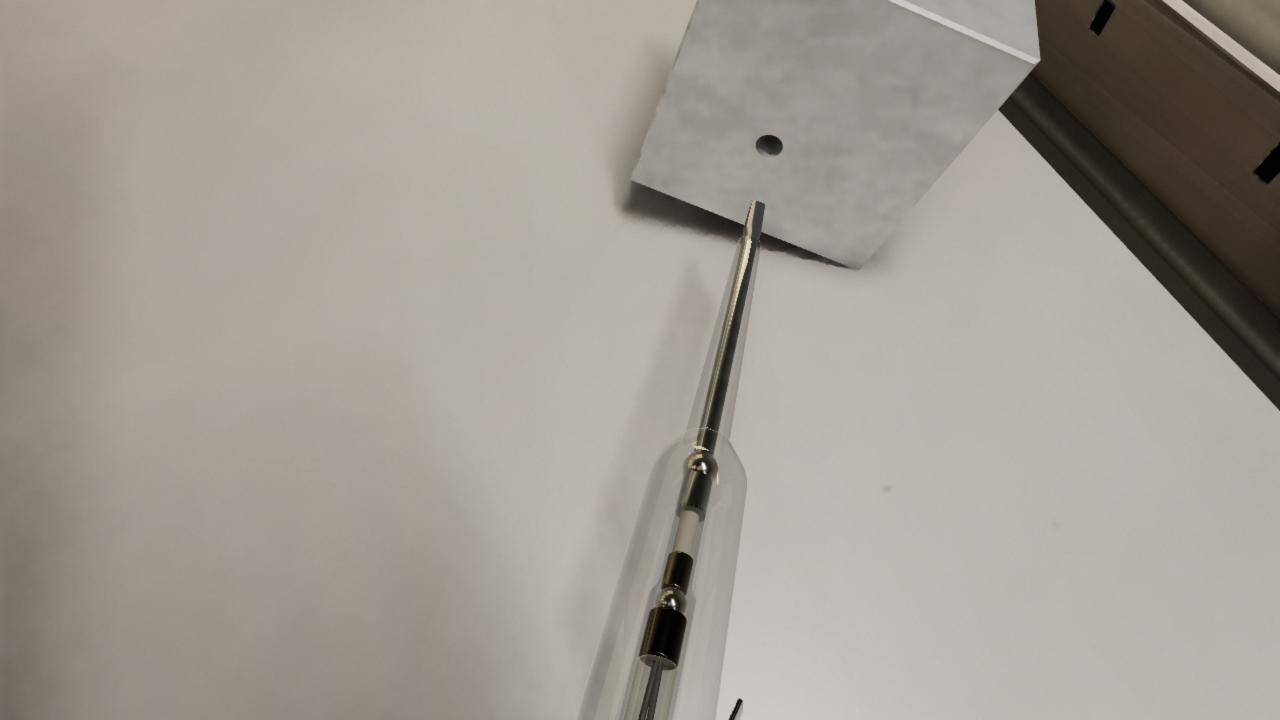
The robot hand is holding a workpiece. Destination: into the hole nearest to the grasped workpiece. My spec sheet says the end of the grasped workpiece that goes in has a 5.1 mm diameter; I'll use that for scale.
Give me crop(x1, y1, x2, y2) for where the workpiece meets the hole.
crop(650, 110, 910, 370)
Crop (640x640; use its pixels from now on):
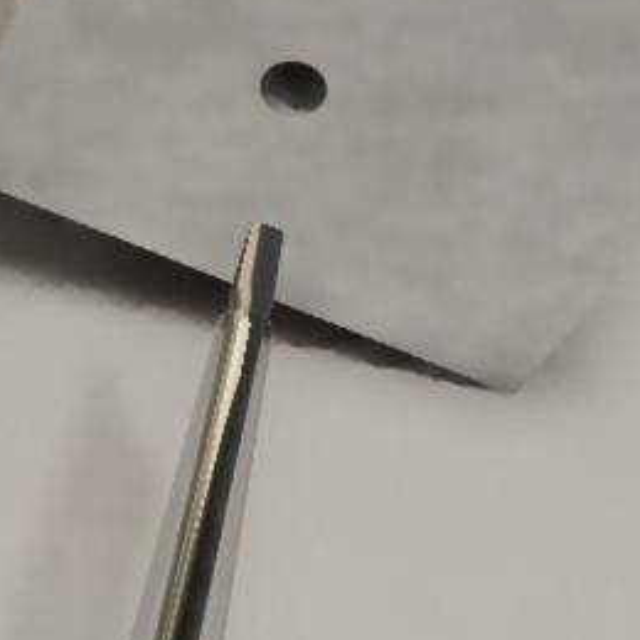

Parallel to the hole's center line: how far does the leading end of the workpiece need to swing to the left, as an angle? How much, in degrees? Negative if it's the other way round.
0

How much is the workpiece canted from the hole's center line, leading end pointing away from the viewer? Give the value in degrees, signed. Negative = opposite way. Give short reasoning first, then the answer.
If it were straight, the workpiece would be seen about 43° from end-on
It's seen about 35° from end-on
Its rear end leans 43 - 35 = 8° toward the viewer, so its leading end points away from the viewer
So: 8

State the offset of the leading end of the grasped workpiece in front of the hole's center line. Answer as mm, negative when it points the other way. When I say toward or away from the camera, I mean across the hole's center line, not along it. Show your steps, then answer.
Leading end at (266, 227), hole at (293, 89)
Gap along the axis ≈ 19.3 mm
Pushed straight in, it lands at (300, 75)
Its miss has a component of 14.3 px toward the viewer
Scale that way ≈ 9.42 px/mm
Offset = 14.3 / 9.42 = 1.5 mm
So: 1.5
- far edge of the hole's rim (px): (287, 115)
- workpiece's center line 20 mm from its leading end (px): (232, 383)
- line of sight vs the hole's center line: 39°
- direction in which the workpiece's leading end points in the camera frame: [0.23, -0.72, 0.66]
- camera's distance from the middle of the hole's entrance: 17.0 cm
